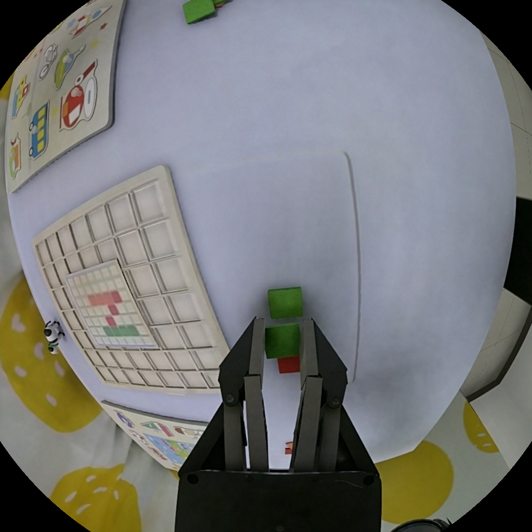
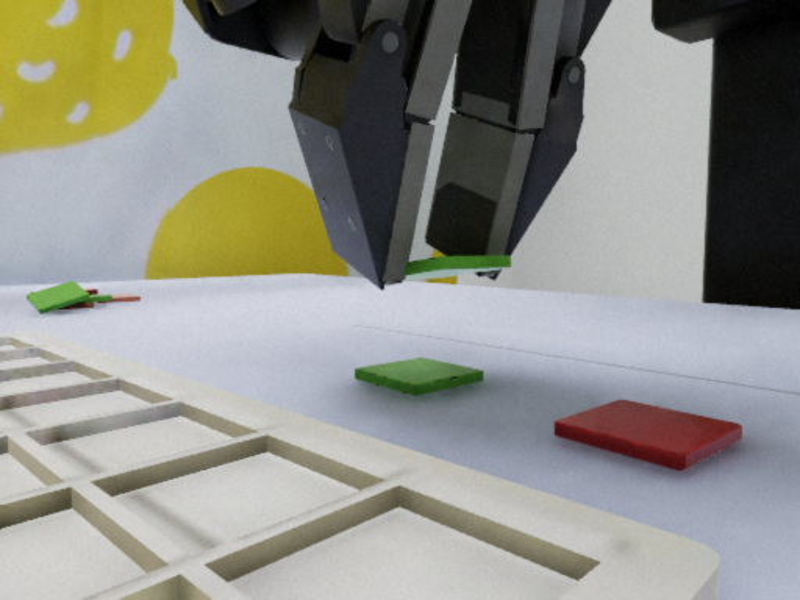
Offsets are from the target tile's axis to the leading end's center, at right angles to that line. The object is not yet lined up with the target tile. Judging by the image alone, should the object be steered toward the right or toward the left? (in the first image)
Toward the right
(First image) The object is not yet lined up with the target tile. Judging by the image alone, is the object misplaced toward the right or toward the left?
Toward the left
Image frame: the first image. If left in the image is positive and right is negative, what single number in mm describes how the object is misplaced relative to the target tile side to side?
+4 mm
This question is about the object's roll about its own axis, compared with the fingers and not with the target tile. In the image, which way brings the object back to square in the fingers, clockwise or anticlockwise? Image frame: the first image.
clockwise
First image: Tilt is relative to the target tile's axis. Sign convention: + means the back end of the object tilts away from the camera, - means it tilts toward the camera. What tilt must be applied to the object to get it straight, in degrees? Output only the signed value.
+8.6
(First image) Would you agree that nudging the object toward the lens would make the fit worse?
No
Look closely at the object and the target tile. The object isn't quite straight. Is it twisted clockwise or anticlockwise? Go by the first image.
anticlockwise
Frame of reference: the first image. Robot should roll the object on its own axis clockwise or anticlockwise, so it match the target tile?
clockwise
